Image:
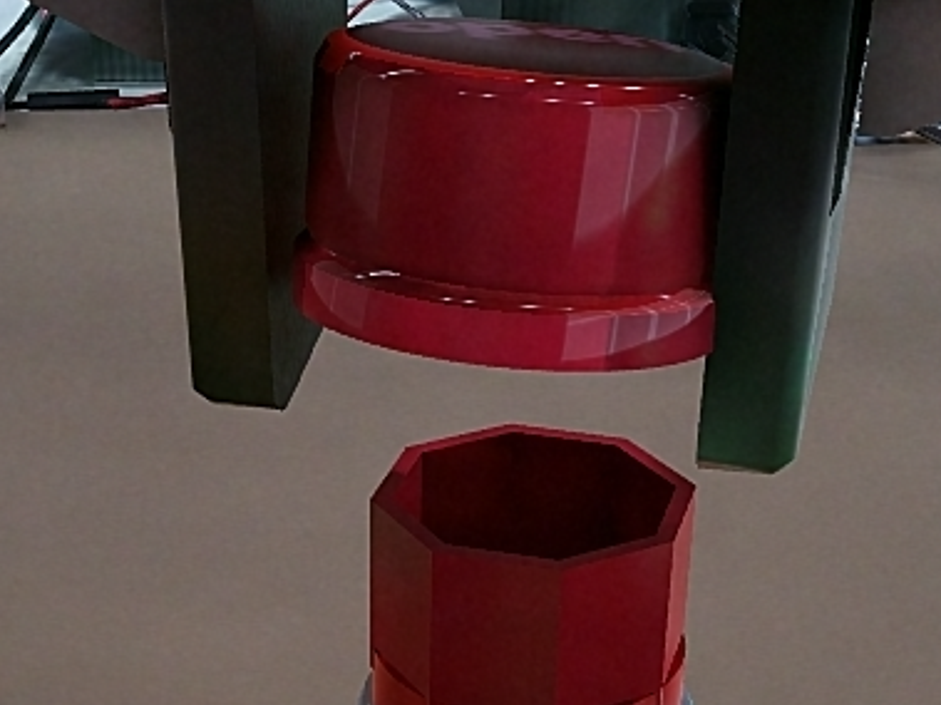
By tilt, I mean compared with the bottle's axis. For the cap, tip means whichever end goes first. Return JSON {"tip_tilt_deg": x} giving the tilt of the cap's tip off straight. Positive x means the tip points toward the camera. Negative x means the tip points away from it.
{"tip_tilt_deg": 8}
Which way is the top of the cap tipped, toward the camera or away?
away
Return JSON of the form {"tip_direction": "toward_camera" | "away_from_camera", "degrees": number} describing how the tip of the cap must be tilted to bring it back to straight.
{"tip_direction": "away_from_camera", "degrees": 8}
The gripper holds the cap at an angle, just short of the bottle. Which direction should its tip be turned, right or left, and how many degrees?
Right, 4 degrees
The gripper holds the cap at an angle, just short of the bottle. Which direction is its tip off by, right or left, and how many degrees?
Left, 4 degrees
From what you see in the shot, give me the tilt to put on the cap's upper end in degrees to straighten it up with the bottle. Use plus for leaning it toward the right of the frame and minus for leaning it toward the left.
-4°
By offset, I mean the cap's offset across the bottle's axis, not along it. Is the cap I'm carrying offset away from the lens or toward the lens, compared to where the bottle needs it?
It's offset toward the lens.
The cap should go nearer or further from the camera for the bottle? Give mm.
Further, 5.9 mm.
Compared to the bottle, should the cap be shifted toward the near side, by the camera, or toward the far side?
Toward the far side, 5.9 mm.
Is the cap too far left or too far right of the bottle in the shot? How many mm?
Left, 2.4 mm
